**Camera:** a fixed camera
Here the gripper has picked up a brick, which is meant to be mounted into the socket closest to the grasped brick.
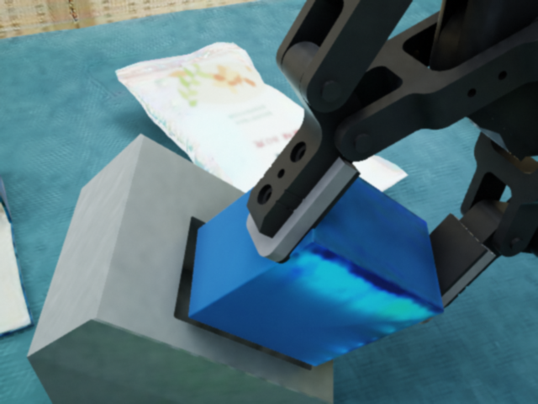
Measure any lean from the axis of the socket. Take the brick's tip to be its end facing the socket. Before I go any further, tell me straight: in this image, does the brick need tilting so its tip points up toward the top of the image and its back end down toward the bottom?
Yes

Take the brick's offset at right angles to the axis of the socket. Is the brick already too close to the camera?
Yes

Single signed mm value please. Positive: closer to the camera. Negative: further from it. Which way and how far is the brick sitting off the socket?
1.2

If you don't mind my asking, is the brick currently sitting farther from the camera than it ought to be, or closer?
closer

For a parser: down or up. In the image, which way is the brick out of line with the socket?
down

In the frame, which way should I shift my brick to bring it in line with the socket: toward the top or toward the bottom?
top

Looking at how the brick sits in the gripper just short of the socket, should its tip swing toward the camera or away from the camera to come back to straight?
Its tip should swing 2.5° away from the camera.
